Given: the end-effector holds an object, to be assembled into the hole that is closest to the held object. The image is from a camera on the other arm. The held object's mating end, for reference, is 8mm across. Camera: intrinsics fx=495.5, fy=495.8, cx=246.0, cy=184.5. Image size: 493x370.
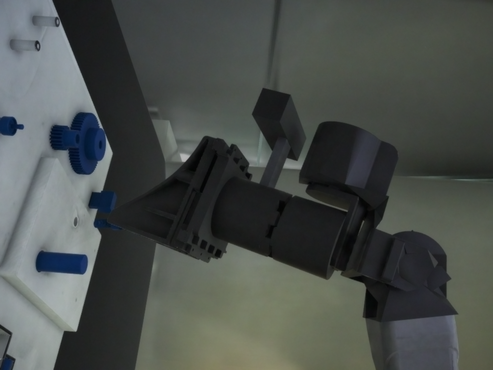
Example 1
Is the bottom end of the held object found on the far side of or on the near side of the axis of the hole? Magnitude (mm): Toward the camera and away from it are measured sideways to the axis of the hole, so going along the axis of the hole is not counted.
Unclear from this view: probably between 6.0 mm to the near side and 5.0 mm to the far side. I'd look again from closer, or from another side.

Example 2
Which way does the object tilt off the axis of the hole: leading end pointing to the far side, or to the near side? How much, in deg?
Can't tell exactly from this view: somewhere between 4 deg to the far side and 32 deg to the far side. A closer look or another angle would help.

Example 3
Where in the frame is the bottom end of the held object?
[96, 223]

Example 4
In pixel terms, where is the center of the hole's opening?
[75, 221]

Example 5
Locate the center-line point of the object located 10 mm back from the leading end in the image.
[105, 223]

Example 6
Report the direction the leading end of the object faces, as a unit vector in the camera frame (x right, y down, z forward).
[-0.94, 0.05, 0.35]

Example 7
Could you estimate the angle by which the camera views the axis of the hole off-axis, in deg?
69

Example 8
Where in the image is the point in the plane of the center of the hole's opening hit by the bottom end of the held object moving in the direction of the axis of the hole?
[76, 222]

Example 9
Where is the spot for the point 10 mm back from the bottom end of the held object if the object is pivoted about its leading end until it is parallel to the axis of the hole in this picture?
[106, 224]

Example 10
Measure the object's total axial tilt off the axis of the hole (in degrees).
19
